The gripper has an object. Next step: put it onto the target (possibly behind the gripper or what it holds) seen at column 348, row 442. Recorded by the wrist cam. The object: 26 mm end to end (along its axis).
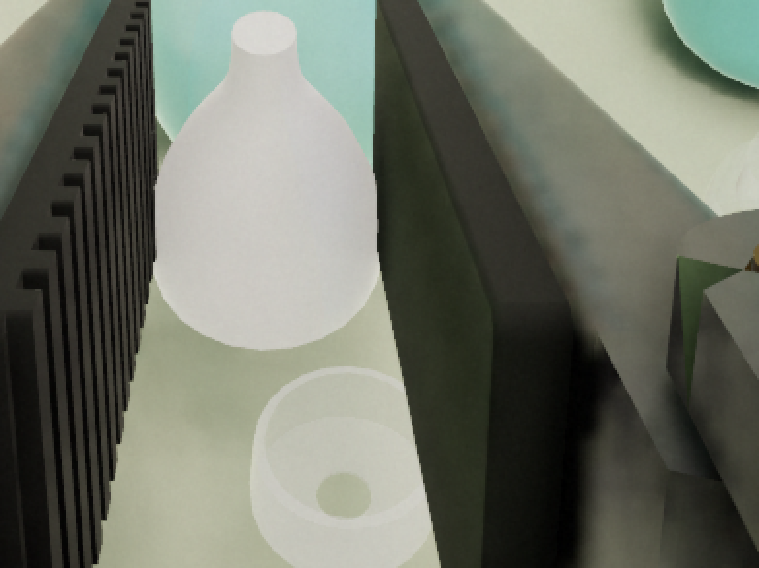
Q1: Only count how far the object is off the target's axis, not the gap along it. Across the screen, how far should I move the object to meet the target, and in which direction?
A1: 8.2 mm to the right
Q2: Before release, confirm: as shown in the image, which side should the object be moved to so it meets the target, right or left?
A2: Right
